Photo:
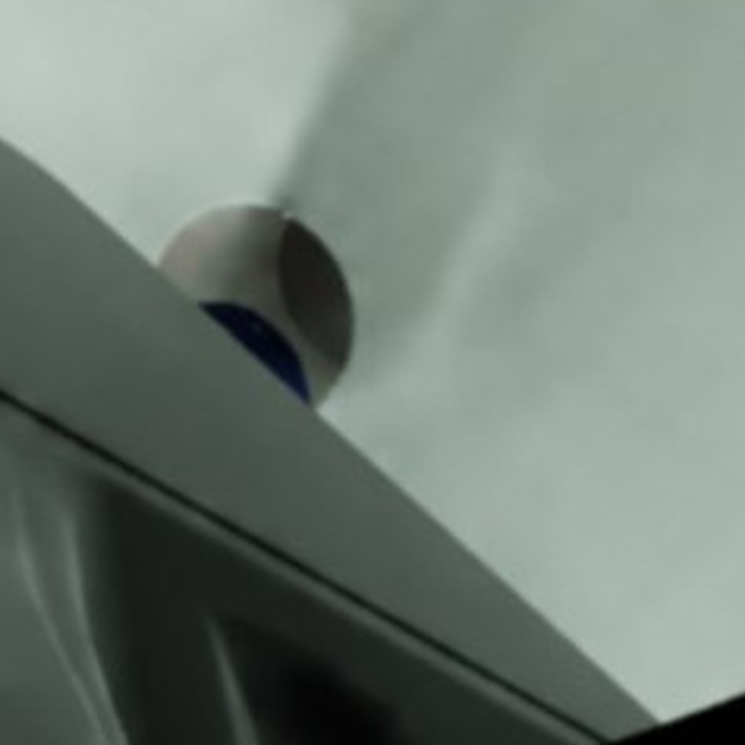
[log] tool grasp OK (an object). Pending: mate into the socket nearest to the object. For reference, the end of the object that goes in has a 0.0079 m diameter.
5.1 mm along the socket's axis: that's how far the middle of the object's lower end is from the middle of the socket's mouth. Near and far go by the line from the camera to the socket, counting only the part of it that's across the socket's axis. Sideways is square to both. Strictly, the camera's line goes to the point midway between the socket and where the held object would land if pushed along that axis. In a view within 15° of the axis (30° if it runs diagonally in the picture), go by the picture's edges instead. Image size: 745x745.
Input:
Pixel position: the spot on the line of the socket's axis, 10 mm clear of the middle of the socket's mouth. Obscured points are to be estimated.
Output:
x=146, y=350
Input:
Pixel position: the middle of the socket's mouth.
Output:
x=248, y=315
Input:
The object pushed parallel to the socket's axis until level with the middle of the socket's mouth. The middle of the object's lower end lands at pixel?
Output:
x=274, y=382
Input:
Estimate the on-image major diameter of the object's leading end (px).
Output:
206 px
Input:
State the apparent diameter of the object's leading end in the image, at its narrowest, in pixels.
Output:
171 px
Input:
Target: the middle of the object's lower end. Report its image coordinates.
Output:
x=224, y=402
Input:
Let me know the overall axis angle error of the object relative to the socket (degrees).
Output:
8°
